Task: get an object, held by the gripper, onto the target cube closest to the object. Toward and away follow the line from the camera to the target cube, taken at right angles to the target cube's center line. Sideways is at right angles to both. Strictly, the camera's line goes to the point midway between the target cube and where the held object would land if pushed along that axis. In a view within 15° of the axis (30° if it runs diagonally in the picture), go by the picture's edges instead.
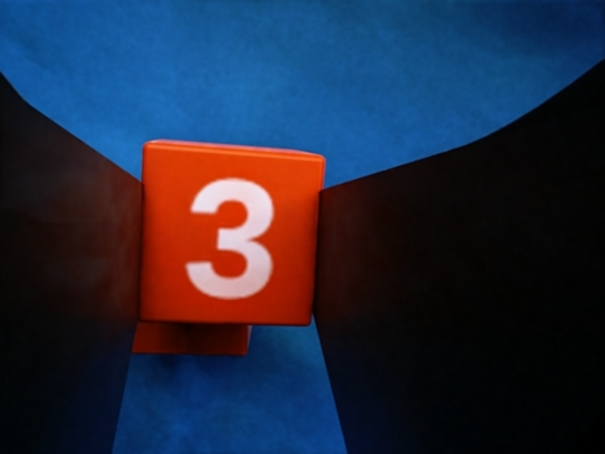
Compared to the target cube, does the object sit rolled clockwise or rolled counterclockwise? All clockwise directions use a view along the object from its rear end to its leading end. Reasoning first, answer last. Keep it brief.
Across its leading end, its midline runs from x=152, y=210 to x=292, y=218
Matched to the target cube, that would run from x=152, y=214 to x=292, y=214
So it's rolled about 3° clockwise
Answer: clockwise
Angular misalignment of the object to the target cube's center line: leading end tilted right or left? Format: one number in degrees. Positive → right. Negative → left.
-6
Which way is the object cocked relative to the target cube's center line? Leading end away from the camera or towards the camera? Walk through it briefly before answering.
Leading end at x=224, y=214
20 mm back along its center line: x=228, y=229
If it were straight, that would be at x=211, y=236
The difference has a component of 13.4 px towards the camera
At about 5.36 px/mm, that's 13.4 / 5.36 = 2.5 mm
Its rear end leans asin(2.5 / 20) = 7° that way, so its leading end points away from the camera
Answer: away
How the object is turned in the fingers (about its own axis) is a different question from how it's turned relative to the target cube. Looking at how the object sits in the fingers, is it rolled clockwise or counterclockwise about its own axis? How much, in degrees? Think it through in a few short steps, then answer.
Across its leading end, its midline runs from x=152, y=210 to x=292, y=218
Square in the fingers, that would run from x=152, y=212 to x=292, y=216
So it's rolled about 2° clockwise
Answer: 2° clockwise
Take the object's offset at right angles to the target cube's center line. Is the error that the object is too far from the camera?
No
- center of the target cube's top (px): x=182, y=295
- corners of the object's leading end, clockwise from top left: x=155, y=138, x=298, y=150, x=287, y=284, x=149, y=279
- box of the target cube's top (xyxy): [113, 229, 248, 357]
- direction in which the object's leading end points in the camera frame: [-0.17, -0.16, 0.97]
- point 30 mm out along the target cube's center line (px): x=151, y=350
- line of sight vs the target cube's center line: 22°
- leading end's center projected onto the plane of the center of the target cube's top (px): x=226, y=210
